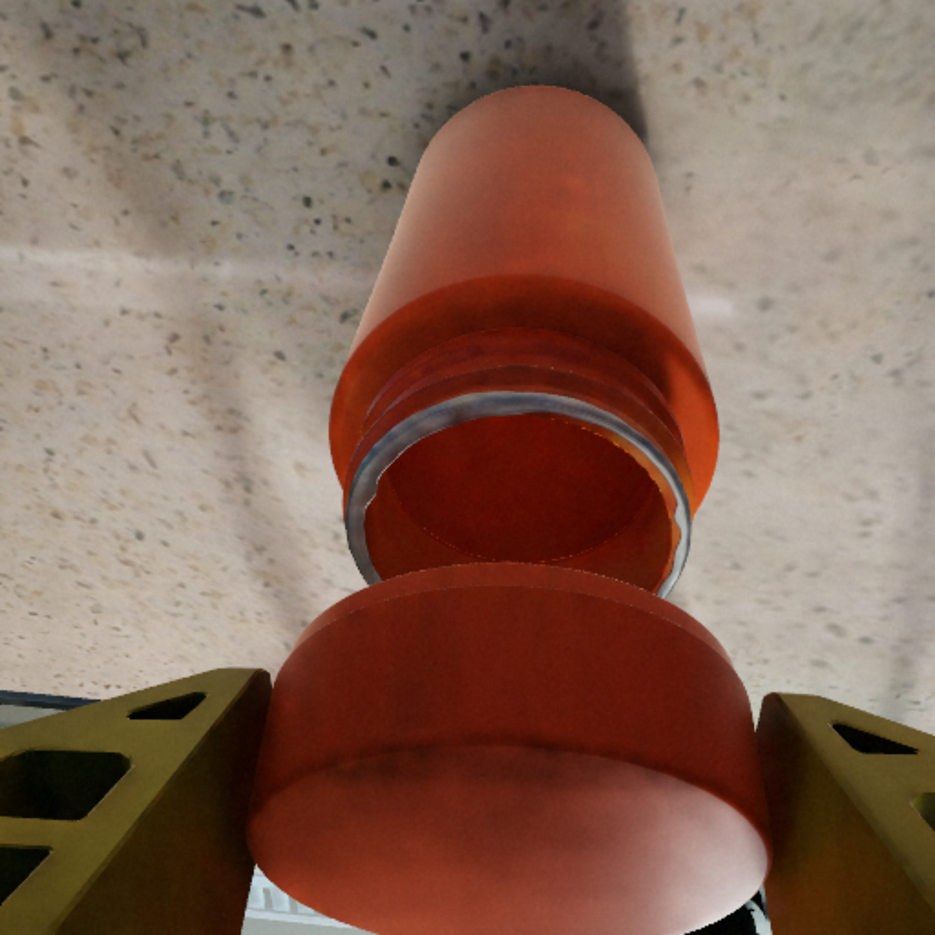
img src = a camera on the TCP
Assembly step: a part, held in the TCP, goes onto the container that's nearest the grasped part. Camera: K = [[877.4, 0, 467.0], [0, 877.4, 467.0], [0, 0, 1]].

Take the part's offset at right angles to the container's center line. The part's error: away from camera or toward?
Away from the camera.
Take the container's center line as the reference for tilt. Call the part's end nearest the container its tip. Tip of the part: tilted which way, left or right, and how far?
2° to the left
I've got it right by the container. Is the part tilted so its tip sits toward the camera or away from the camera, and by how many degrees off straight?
Tip toward the camera, 7°
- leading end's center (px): x=508, y=704
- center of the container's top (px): x=515, y=543
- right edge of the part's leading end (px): x=733, y=714
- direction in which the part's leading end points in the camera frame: [0.05, -0.70, 0.71]
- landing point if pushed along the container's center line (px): x=513, y=602
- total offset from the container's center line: 0.0100 m
